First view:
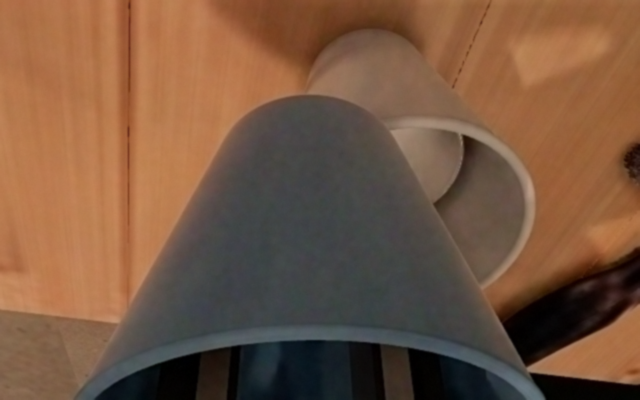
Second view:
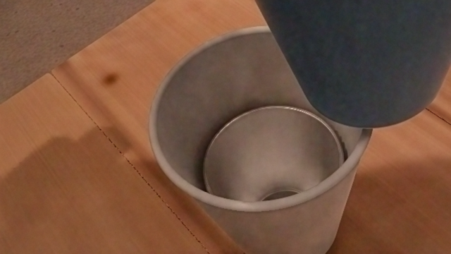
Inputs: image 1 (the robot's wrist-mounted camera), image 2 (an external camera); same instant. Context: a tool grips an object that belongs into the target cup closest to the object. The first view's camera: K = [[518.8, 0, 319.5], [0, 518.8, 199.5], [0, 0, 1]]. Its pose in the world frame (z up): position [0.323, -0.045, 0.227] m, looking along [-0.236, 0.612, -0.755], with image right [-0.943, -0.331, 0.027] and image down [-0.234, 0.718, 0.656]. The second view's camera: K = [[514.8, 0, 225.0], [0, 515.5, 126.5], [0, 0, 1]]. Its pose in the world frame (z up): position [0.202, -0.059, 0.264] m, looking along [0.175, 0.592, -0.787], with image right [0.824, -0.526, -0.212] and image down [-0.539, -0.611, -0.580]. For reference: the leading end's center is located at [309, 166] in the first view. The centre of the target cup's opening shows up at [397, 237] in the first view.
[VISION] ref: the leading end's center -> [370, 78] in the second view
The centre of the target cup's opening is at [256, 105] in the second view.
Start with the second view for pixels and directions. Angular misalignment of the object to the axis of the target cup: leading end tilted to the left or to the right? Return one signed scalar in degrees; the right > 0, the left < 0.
2

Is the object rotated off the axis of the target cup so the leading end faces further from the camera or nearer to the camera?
Nearer

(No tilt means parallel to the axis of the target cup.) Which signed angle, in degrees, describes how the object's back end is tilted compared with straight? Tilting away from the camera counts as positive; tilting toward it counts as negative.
+3°

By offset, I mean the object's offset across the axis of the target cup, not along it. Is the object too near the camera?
No

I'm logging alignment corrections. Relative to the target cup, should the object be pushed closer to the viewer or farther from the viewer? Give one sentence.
It should be pushed closer to the viewer.
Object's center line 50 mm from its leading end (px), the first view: [308, 314]
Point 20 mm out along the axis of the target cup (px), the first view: [406, 282]
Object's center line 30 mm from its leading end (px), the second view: [367, 18]
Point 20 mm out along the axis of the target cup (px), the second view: [247, 72]
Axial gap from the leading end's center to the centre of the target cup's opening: 5 mm
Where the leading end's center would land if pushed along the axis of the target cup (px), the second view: [370, 86]
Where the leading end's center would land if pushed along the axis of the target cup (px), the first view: [309, 156]
